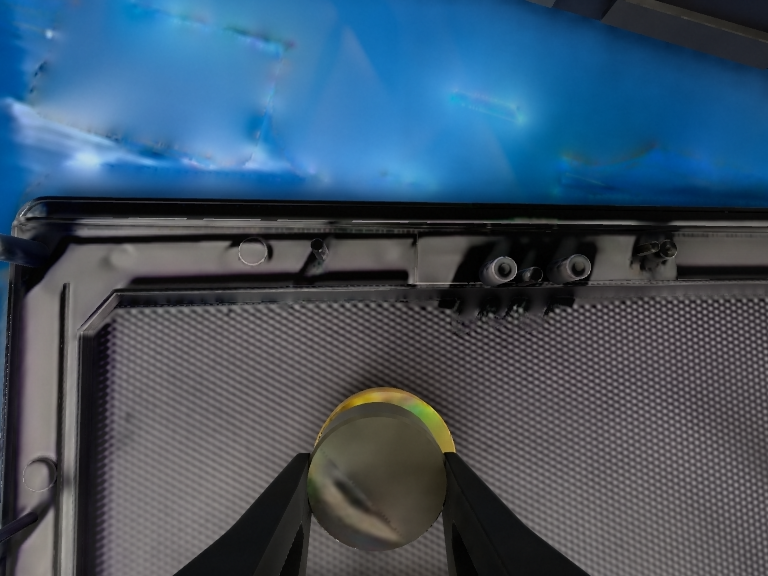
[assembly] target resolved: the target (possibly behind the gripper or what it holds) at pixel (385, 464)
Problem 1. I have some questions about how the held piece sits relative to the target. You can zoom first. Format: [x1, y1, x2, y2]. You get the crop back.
[210, 276, 510, 576]
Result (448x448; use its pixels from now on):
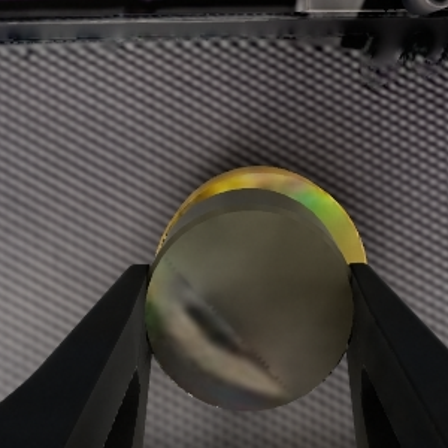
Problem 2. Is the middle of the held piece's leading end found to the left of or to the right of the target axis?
Left
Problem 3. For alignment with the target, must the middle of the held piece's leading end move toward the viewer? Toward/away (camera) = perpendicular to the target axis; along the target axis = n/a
No
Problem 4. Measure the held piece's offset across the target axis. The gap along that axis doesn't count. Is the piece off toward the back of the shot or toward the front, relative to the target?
Toward the front
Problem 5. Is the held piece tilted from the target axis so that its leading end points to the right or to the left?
Right
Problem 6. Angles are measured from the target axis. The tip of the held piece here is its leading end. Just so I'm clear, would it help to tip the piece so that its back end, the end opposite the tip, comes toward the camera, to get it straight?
Yes
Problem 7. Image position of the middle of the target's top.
[261, 281]
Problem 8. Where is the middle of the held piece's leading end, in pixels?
[248, 279]
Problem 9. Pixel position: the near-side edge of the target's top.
[244, 171]
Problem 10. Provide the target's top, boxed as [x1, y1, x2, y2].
[150, 170, 369, 396]
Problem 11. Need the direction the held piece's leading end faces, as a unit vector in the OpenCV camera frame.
[-0.03, -0.08, 1.00]
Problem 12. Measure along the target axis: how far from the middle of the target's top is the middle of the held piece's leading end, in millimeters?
9.4 mm
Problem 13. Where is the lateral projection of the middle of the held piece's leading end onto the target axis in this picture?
[264, 300]
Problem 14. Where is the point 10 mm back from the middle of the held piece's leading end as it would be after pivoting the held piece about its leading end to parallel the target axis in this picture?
[251, 300]
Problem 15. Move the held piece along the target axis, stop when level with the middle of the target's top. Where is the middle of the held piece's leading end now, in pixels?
[246, 262]
